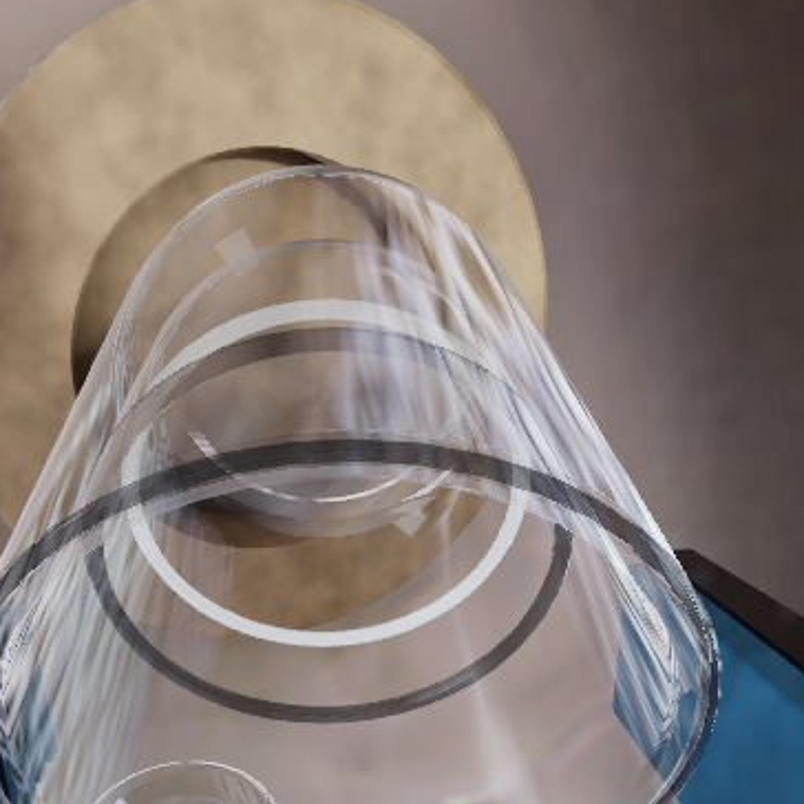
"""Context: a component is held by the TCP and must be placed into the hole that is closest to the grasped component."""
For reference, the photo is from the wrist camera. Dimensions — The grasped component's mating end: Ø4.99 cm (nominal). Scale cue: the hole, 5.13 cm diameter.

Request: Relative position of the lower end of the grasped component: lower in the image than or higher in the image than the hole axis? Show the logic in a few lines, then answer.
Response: Leading end at (321, 373), hole at (269, 370)
Gap along the axis ≈ 12.5 mm
Pushed straight in, it lands at (294, 349)
Its miss has a component of 19.7 px toward the top of the picture
Scale that way ≈ 7.77 px/mm
Offset = 19.7 / 7.77 = 2.5 mm
Final answer: higher
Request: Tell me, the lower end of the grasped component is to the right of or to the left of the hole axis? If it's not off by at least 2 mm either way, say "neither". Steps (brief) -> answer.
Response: Leading end at (321, 373), hole at (269, 370)
Gap along the axis ≈ 12.5 mm
Pushed straight in, it lands at (294, 349)
Its miss has a component of 25.6 px to the right
Scale that way ≈ 7.27 px/mm
Offset = 25.6 / 7.27 = 3.5 mm
Final answer: right
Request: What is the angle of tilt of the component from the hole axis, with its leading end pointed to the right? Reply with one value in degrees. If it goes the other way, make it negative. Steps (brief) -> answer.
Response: Leading end at (321, 373)
50 mm back along its center line: (334, 669)
If it were straight, that would be at (501, 535)
The difference has a component of 146.5 px to the left
At about 11.52 px/mm, that's 146.5 / 11.52 = 12.7 mm
Its back end leans asin(12.7 / 50) = 15° that way, so its leading end points to the right
Final answer: 15
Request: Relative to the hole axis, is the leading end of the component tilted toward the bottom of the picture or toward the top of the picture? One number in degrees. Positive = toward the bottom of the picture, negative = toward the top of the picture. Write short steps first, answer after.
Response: Leading end at (321, 373)
50 mm back along its center line: (334, 669)
If it were straight, that would be at (501, 535)
The difference has a component of 129.8 px toward the bottom of the picture
At about 10.79 px/mm, that's 129.8 / 10.79 = 12.0 mm
Its back end leans asin(12.0 / 50) = 14° that way, so its leading end points toward the top of the picture
Final answer: -14
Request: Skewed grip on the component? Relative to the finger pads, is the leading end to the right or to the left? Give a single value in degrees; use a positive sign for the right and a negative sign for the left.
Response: 1
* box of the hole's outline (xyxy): [72, 146, 446, 547]
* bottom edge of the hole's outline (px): (276, 547)
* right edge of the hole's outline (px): (447, 356)
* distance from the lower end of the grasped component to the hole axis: 4.3 mm
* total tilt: 20°
